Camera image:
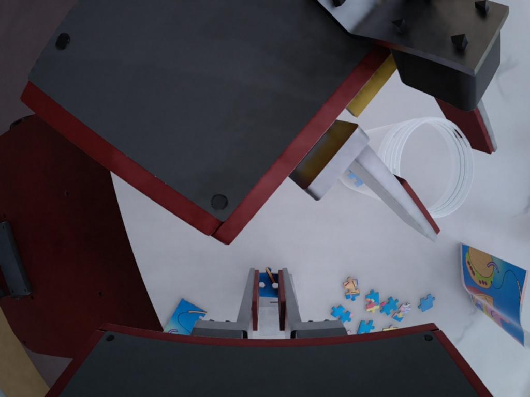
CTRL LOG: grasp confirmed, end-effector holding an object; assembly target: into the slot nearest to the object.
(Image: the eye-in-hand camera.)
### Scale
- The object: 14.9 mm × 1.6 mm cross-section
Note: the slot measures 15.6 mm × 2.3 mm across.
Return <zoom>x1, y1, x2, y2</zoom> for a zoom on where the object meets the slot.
<zoom>200, 250, 300, 350</zoom>
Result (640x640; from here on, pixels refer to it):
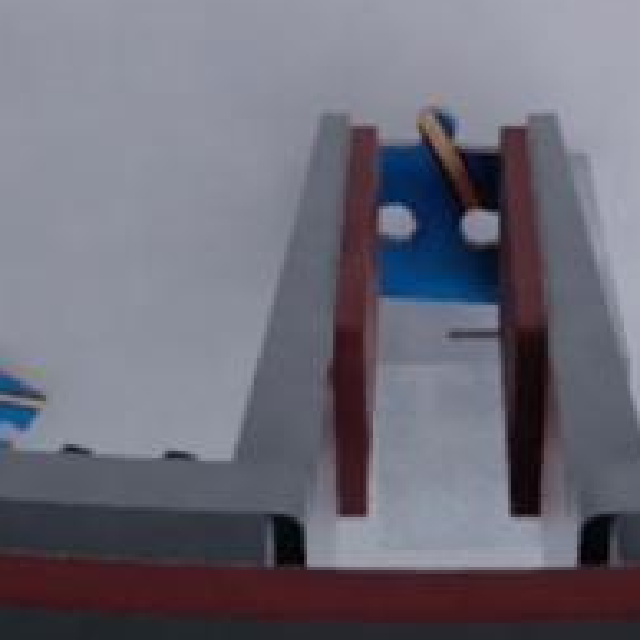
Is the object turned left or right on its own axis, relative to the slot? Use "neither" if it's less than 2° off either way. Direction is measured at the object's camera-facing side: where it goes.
Left
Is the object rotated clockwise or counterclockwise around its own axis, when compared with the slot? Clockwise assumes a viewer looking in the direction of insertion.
Clockwise
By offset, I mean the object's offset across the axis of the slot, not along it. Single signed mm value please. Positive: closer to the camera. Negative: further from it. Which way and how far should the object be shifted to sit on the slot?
-8.3
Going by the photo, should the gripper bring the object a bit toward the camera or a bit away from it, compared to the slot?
A bit away from the camera, 8.3 mm.
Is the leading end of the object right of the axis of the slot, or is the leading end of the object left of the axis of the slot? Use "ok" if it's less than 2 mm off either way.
Left
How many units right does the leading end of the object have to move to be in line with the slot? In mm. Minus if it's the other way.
8.8
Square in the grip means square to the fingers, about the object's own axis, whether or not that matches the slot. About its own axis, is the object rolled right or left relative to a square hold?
Left
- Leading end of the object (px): (438, 298)
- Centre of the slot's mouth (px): (512, 333)
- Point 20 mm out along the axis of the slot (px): (513, 189)
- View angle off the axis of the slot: 59°
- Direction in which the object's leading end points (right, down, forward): [0.01, 0.98, 0.20]
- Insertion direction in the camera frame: [0.02, 0.99, 0.15]
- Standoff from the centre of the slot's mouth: 9.8 mm
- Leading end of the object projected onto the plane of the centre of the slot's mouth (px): (439, 369)
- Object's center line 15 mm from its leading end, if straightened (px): (436, 183)
